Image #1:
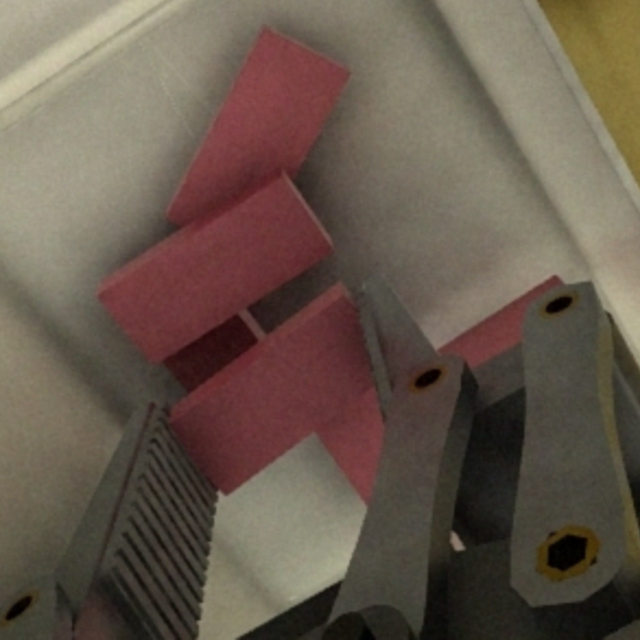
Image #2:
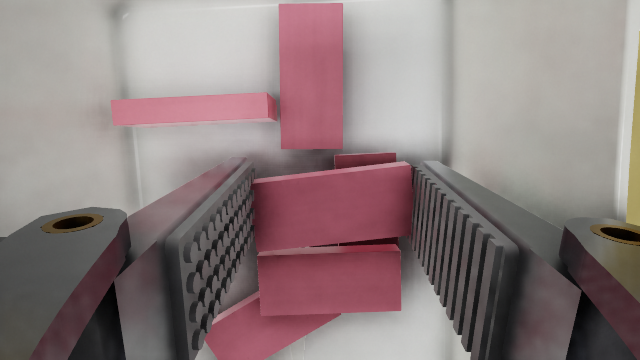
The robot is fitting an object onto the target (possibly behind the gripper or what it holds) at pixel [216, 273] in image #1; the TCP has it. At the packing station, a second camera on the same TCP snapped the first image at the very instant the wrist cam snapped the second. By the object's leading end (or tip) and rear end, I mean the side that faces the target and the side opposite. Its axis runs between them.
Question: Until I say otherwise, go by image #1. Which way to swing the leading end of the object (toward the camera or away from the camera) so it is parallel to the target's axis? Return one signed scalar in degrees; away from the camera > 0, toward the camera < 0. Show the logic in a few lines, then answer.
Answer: If it were straight, the object would be seen about 33° from end-on
It's seen about 28° from end-on
Its rear end leans 33 - 28 = 5° toward the camera, so its leading end points away from the camera
=> -5

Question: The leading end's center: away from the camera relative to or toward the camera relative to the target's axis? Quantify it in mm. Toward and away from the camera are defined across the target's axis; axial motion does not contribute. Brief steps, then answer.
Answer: Image #1: leading end at (282, 379), target at (216, 273)
Image #2: leading end at (331, 203), target at (329, 283)
Let g be the gap along the axis, d the offset away from image #1's camera, and s the offset to the right in image #1
s ≈ 12.3 mm
In image #1 it looks 21.9 mm out along the axis: 0.43 g + 0.9 d - 0.07 s = 21.9
In image #2 it looks -23.0 mm out along the axis: 0.39 g - 0.79 d - 0.48 s = -23.0
Solving: g = 3.8 mm, d = 23.5 mm
=> Away, 23.5 mm

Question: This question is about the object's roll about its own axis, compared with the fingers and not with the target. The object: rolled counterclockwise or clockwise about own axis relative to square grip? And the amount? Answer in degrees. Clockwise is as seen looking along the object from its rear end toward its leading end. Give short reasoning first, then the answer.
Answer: Across its leading end, its midline runs from (197, 443) to (368, 315)
Square in the fingers, that would run from (188, 432) to (376, 326)
So it's rolled about 8° counterclockwise
=> Counterclockwise, 8°

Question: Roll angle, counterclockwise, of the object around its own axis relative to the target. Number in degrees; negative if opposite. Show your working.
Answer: Across its leading end, its midline runs from (197, 443) to (368, 315)
Matched to the target, that would run from (192, 437) to (373, 322)
So it's rolled about 5° counterclockwise
=> 5

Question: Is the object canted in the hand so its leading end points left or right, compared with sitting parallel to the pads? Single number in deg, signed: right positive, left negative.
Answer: 0

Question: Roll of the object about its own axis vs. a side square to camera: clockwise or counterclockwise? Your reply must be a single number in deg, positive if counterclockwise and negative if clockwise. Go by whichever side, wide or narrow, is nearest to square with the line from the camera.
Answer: 35
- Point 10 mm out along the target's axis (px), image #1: (216, 296)
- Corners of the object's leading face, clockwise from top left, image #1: (166, 410), (339, 280), (396, 349), (227, 476)
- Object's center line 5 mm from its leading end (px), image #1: (283, 391)
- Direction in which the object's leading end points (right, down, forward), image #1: [-0.09, -0.19, 0.98]
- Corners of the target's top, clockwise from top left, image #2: (255, 255), (401, 249), (402, 312), (259, 317)
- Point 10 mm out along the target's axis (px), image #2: (330, 297)
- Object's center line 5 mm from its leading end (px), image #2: (331, 207)
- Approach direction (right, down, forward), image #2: [0.01, -0.11, 0.99]
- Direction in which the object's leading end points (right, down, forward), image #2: [0.01, -0.19, 0.98]
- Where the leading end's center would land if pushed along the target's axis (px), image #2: (330, 201)
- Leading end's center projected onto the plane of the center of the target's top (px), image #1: (281, 370)
